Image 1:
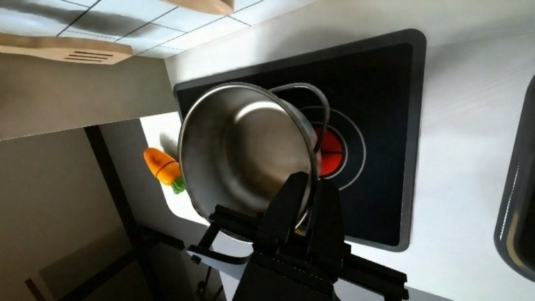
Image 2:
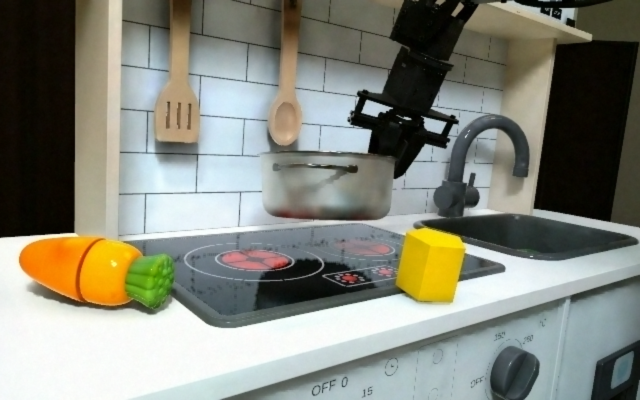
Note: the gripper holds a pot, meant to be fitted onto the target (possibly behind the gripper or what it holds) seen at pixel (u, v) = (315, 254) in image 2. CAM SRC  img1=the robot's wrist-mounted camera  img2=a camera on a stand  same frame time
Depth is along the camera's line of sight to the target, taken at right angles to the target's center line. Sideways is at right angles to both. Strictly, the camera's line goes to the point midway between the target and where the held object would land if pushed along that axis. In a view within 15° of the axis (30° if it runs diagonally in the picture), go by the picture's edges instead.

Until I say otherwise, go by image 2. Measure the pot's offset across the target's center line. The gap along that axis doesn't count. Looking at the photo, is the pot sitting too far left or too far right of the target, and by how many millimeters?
Too far right, 6.2 mm

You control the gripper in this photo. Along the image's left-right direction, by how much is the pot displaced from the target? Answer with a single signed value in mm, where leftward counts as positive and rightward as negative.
-6.2 mm

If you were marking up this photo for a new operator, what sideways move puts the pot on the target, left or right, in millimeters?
Left, 6.2 mm

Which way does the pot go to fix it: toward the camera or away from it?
Toward the camera, 18.8 mm.

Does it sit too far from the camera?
Yes.

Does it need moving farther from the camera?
No.

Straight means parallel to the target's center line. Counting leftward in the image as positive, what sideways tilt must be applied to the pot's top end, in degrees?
-2.5°

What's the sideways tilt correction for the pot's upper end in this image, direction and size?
Right, 2.5°

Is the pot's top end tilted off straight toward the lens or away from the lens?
Away from the lens, 7.7 degrees.
